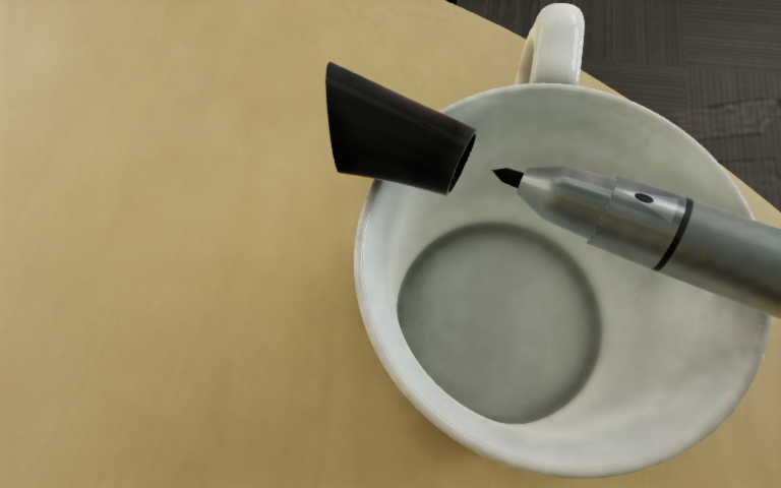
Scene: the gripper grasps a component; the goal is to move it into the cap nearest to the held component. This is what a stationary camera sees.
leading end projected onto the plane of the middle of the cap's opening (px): (463, 157)
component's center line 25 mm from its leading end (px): (607, 212)
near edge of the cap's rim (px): (458, 162)
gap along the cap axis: 6.6 mm
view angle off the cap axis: 83°
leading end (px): (491, 170)
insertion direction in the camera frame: [-0.88, -0.44, 0.17]

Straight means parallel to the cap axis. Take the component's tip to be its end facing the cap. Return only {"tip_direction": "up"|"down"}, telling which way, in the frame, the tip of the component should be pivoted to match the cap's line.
{"tip_direction": "up"}

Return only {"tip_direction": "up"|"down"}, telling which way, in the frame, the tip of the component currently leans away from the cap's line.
{"tip_direction": "down"}

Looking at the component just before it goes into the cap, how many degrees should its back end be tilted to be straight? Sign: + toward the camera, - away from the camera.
-6°
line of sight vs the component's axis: 81°
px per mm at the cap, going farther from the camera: 0.5
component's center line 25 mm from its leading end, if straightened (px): (601, 219)
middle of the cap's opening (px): (461, 163)
